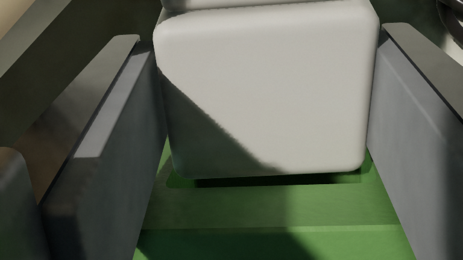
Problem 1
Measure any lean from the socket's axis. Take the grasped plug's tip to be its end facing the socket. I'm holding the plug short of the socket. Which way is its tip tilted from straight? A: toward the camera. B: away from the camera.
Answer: B

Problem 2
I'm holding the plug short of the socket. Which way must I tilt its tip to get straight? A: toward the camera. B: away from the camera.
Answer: A

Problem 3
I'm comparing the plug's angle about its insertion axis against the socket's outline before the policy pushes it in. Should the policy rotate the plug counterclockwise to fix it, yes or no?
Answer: No.

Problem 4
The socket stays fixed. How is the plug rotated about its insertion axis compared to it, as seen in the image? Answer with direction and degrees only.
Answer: counterclockwise 3.8 degrees
